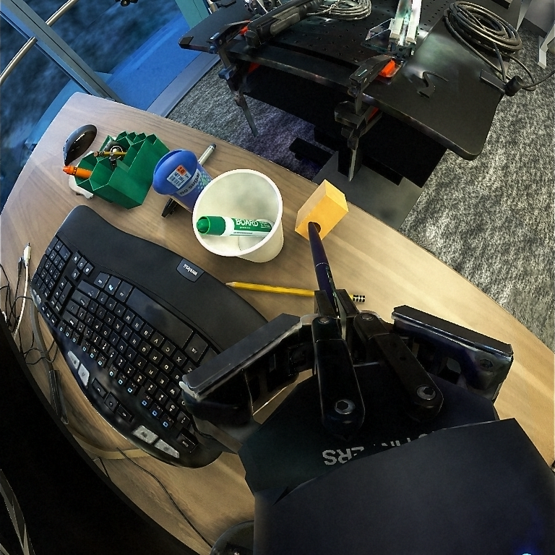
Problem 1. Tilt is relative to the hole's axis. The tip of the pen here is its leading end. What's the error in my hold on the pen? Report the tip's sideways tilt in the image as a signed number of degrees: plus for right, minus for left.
-9°
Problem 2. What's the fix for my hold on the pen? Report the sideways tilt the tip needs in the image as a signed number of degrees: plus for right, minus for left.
9°
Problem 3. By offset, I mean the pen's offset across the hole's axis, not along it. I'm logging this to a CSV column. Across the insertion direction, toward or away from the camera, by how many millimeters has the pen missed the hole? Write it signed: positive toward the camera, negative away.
8
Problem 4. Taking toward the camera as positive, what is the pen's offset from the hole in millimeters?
8 mm
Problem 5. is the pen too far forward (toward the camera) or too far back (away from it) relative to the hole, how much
too far forward, 8 mm
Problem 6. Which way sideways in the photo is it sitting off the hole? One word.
left
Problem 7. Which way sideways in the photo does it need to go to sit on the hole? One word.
right
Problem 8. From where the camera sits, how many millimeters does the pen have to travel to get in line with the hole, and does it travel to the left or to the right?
3 mm, to the right
